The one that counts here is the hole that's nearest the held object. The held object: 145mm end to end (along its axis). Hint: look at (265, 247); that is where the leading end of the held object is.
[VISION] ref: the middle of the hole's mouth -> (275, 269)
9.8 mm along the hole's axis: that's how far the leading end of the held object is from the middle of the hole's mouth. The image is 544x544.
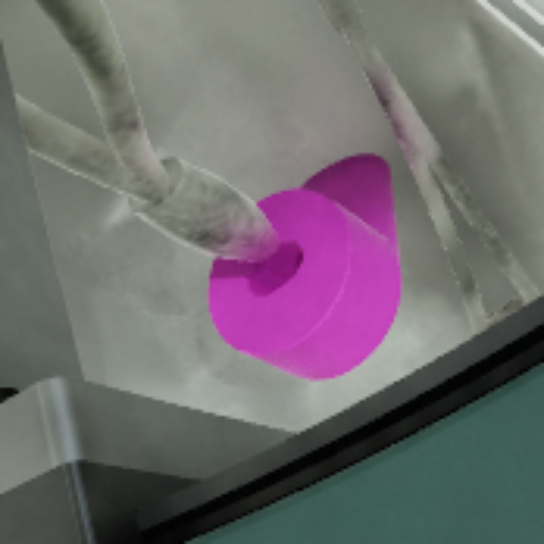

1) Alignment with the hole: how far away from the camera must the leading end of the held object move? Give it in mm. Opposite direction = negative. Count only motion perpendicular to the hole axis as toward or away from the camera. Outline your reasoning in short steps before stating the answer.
Leading end at (265, 247), hole at (275, 269)
Gap along the axis ≈ 9.8 mm
Pushed straight in, it lands at (294, 264)
Its miss has a component of 14.7 px toward the camera
Scale that way ≈ 3.65 px/mm
Offset = 14.7 / 3.65 = 4.0 mm
=> 4.0
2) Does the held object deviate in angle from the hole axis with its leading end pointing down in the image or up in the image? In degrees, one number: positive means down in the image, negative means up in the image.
-1
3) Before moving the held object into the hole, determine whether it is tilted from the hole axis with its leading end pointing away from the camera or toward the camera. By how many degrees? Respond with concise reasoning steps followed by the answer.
If it were straight, the held object would be seen about 44° from end-on
It's seen about 38° from end-on
Its tail end leans 44 - 38 = 6° toward the camera, so its leading end points away from the camera
=> Away, 6°
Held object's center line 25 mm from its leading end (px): (188, 204)
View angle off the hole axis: 43°
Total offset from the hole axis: 4.8 mm
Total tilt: 6°
